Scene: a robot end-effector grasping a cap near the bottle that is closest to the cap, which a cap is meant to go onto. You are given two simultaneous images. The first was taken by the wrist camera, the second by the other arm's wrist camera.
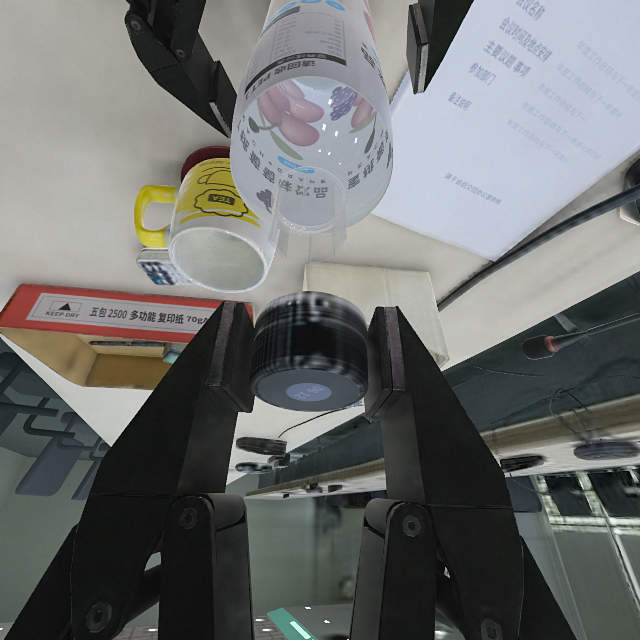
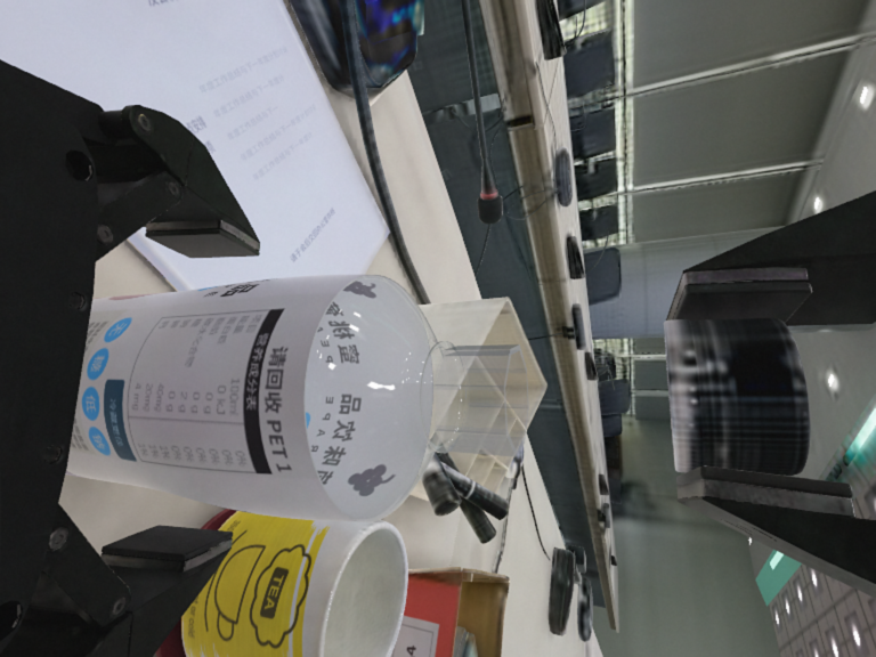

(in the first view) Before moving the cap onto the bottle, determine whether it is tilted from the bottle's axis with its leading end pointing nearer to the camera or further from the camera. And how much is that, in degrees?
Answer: 5° further
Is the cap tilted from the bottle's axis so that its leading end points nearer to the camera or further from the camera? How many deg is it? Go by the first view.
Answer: 5° further
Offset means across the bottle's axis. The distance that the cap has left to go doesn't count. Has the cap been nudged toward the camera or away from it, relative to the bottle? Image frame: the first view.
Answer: Away from it
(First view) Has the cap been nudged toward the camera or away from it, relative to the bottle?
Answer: Away from it
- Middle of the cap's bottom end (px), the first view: (311, 326)
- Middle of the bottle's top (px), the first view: (306, 239)
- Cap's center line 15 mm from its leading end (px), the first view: (309, 373)
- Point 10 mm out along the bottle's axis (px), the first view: (305, 262)
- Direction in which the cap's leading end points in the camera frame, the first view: [0.02, -0.81, 0.59]
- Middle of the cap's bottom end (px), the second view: (669, 394)
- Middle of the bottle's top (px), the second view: (517, 398)
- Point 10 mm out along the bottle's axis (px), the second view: (561, 399)
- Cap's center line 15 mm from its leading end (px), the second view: (754, 394)
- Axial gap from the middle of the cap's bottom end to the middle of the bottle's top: 0.0320 m
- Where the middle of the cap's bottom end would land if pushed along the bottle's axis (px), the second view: (521, 391)
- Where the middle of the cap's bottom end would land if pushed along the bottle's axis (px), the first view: (314, 246)
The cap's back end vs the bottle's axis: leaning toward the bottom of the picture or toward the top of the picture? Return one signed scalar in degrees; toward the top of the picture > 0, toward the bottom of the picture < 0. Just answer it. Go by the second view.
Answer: 1
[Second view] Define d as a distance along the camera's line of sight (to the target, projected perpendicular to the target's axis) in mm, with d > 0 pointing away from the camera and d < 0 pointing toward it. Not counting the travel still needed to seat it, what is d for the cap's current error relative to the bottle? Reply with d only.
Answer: 3.6
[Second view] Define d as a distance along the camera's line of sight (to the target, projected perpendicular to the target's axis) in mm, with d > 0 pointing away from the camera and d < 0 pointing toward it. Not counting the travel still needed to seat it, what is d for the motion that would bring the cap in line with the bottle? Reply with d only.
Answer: -3.6
